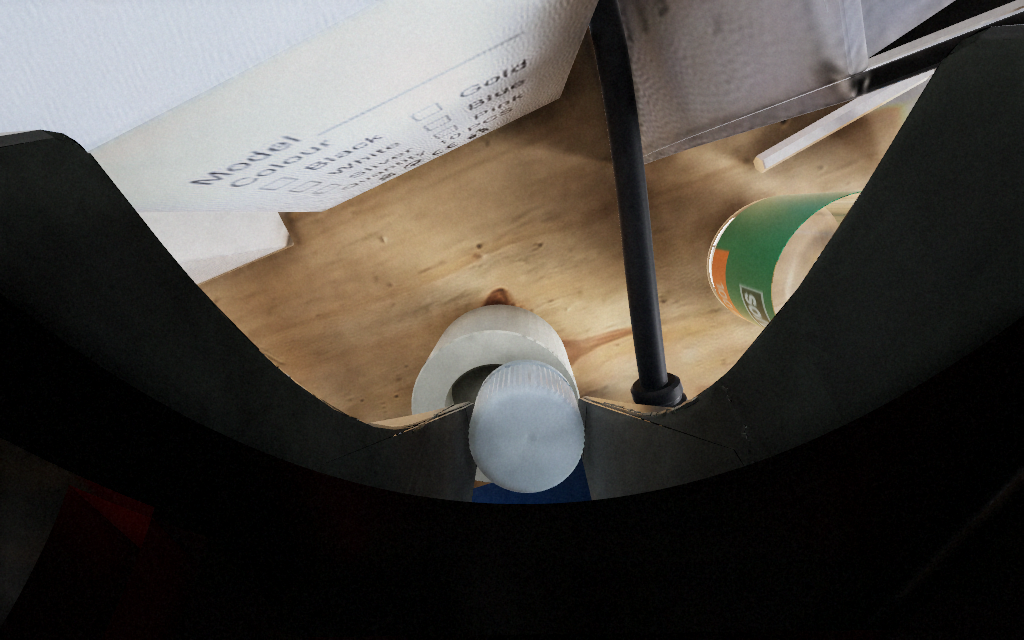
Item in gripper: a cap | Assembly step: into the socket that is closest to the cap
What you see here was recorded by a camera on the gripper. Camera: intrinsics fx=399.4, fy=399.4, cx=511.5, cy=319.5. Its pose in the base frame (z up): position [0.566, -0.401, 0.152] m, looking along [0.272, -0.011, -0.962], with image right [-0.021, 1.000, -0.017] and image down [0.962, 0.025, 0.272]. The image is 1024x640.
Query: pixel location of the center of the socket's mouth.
(495, 411)
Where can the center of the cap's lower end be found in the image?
(525, 407)
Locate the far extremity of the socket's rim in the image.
(494, 456)
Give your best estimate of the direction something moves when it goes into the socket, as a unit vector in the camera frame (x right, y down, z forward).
[0.02, -0.27, 0.96]
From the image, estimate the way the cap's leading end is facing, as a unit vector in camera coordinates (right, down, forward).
[0.03, -0.18, 0.98]
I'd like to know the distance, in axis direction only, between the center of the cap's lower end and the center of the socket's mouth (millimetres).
2.4 mm
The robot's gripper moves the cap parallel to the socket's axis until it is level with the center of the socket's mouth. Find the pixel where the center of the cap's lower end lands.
(525, 403)
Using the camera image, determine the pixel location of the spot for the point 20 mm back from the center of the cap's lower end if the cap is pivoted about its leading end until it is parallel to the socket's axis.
(526, 442)
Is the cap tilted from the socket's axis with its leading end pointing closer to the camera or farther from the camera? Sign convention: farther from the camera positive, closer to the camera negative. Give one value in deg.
5
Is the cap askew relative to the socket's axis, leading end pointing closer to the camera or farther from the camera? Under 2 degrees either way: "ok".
farther
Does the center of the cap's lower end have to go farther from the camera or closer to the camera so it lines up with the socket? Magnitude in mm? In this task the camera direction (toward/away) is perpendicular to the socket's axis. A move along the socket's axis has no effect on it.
farther, 3.5 mm
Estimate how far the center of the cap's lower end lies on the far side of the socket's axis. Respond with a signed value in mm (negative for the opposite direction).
-3.5
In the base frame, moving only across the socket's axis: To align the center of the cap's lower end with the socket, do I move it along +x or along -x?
+x
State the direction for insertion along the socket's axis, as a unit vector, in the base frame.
[0.00, 0.00, -1.00]
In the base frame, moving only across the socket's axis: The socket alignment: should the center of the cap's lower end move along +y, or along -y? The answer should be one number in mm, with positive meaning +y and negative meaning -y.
-9.8
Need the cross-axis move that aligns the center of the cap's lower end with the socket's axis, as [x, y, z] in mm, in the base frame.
[3.3, -9.8, 0.0]
